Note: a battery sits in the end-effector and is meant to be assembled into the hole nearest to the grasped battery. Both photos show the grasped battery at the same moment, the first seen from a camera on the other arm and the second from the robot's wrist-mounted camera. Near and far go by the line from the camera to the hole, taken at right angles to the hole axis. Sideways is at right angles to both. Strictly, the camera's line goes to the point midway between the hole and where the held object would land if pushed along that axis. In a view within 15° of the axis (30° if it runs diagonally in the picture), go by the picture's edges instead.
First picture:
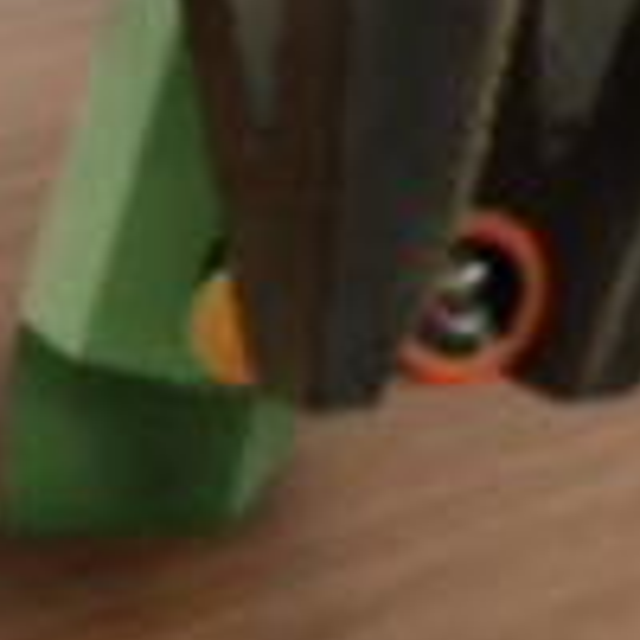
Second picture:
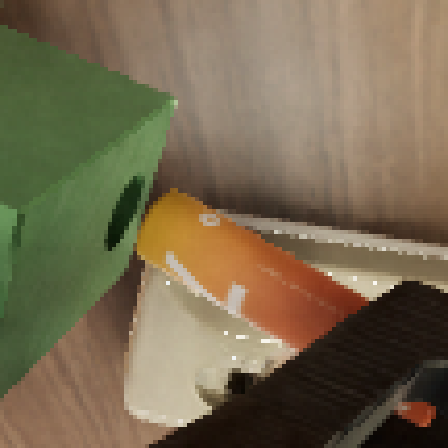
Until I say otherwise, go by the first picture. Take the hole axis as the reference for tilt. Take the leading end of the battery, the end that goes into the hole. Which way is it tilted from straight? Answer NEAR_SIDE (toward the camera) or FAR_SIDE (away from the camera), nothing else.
FAR_SIDE

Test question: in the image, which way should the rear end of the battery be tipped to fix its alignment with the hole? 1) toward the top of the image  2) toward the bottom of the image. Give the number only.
2

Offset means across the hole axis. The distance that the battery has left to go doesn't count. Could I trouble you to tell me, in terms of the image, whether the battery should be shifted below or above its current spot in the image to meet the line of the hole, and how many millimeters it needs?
Above, 3.3 mm

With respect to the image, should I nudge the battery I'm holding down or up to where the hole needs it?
up
